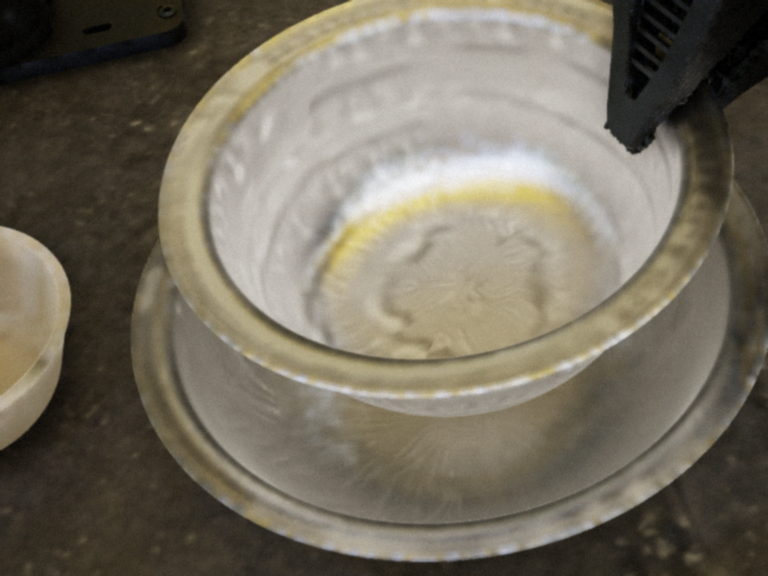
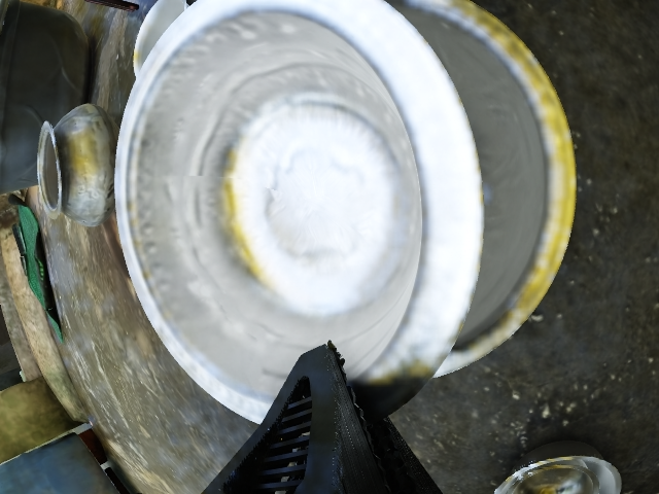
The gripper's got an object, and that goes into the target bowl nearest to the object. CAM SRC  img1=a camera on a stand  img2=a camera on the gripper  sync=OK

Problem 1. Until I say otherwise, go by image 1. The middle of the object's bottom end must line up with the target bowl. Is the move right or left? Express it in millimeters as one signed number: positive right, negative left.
-5.9
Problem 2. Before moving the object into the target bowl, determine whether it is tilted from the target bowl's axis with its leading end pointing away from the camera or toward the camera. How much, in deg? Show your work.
Leading end at (461, 291)
50 mm back along its center line: (444, 190)
If it were straight, that would be at (445, 187)
The difference has a component of 2.7 px toward the camera
At about 2.23 px/mm, that's 2.7 / 2.23 = 1.2 mm
Its tail end leans asin(1.2 / 50) = 1° that way, so its leading end points away from the camera
Final answer: away, 1°
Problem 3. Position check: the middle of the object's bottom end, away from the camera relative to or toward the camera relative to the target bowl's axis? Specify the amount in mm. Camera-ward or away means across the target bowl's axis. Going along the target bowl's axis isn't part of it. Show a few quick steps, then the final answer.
Image 1: leading end at (461, 291), target bowl at (442, 280)
Image 2: leading end at (313, 201), target bowl at (341, 182)
Let g be the gap along the axis, d the offset away from image 1's camera, and s the offset to the right in image 1
s ≈ 5.9 mm
In image 1 it looks -4.8 mm out along the axis: 0.67 g + 0.74 d - 0.01 s = -4.8
In image 2 it looks 14.2 mm out along the axis: 0.46 g - 0.86 d - 0.23 s = 14.2
Solving: g = 8.1 mm, d = -13.8 mm
Final answer: toward, 13.8 mm
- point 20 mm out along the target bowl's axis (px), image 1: (435, 241)
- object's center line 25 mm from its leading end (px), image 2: (281, 205)
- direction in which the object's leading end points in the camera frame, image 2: [0.51, -0.18, 0.84]
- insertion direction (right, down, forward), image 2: [0.49, -0.19, 0.85]
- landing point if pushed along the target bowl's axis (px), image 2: (321, 200)
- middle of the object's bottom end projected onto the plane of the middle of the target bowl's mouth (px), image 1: (463, 307)
